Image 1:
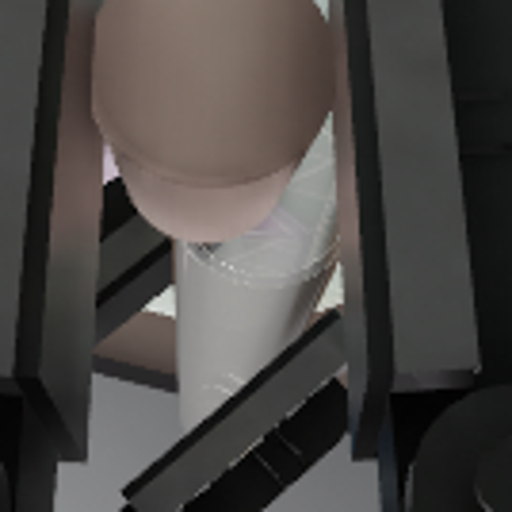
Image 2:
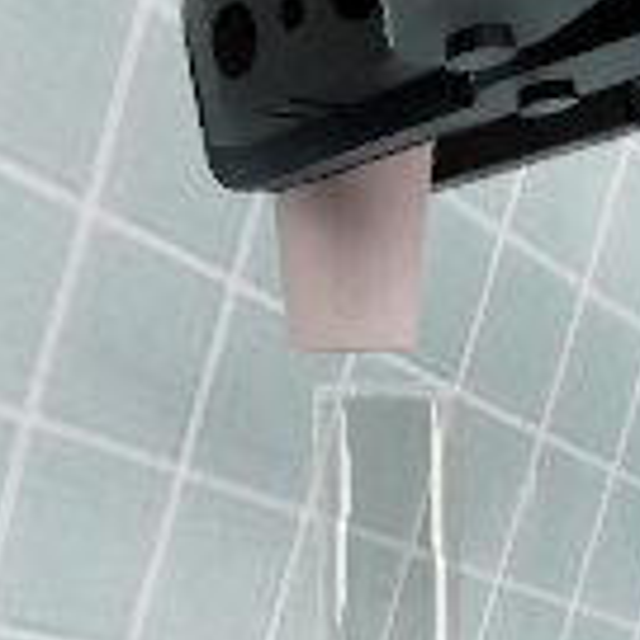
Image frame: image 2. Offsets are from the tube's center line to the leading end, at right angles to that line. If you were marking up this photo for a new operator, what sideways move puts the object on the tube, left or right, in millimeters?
Right, 4.7 mm
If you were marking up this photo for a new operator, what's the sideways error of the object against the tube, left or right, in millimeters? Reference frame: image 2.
Left, 4.7 mm
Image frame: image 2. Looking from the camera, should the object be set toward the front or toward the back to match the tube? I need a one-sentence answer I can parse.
It should be set toward the back.
